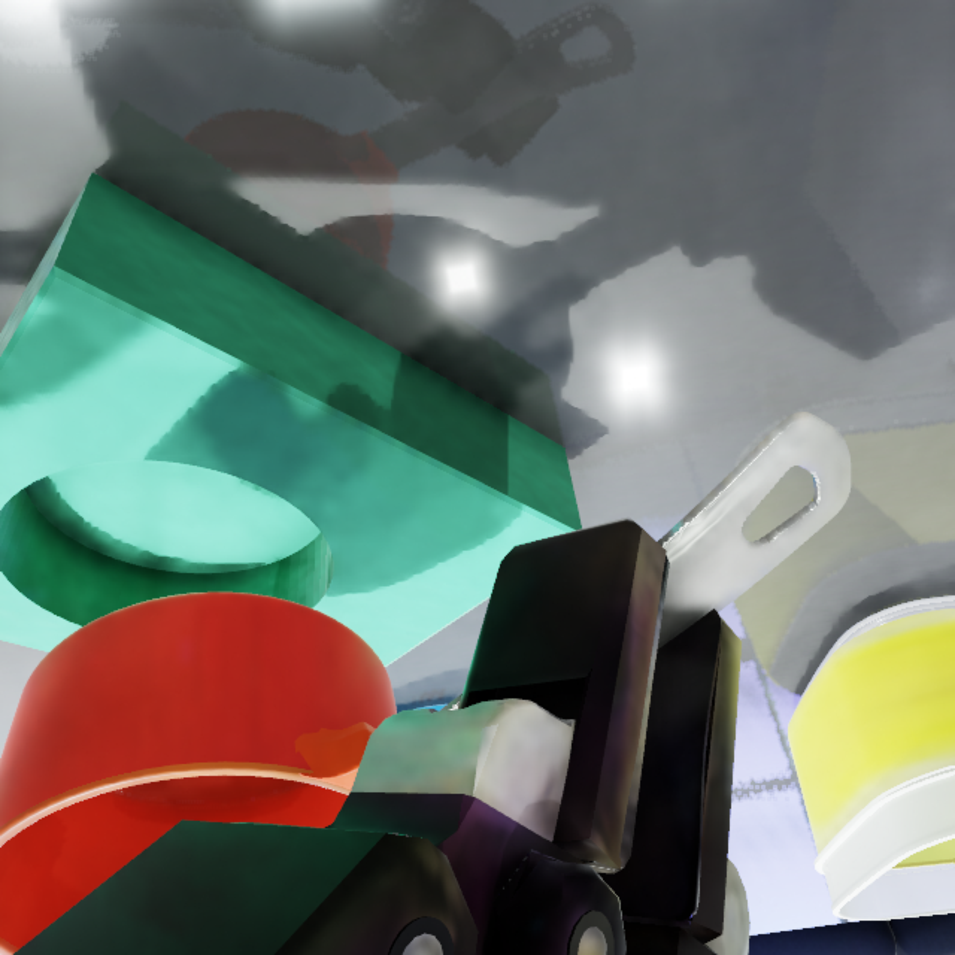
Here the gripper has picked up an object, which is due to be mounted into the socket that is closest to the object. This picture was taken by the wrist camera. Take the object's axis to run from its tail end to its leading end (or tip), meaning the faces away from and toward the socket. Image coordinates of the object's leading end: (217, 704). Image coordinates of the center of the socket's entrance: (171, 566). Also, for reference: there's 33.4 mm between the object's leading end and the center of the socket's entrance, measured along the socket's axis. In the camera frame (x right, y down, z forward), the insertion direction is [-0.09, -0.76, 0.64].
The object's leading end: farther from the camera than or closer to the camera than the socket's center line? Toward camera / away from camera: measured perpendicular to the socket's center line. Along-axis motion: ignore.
Closer
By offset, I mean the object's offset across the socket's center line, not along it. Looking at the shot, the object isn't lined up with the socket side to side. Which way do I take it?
Left
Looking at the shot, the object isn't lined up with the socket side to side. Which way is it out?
Right
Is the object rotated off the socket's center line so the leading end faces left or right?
Left
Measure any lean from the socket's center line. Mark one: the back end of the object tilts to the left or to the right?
right
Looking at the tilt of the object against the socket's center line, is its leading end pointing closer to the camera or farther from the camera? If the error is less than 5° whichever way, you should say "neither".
Farther
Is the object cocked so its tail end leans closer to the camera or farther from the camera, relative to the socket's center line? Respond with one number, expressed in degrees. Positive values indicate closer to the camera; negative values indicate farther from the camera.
12
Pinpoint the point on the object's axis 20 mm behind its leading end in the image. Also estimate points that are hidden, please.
(211, 811)
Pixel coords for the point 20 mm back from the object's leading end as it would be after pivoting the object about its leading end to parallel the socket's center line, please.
(203, 823)
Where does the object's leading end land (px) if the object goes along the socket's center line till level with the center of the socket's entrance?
(236, 547)
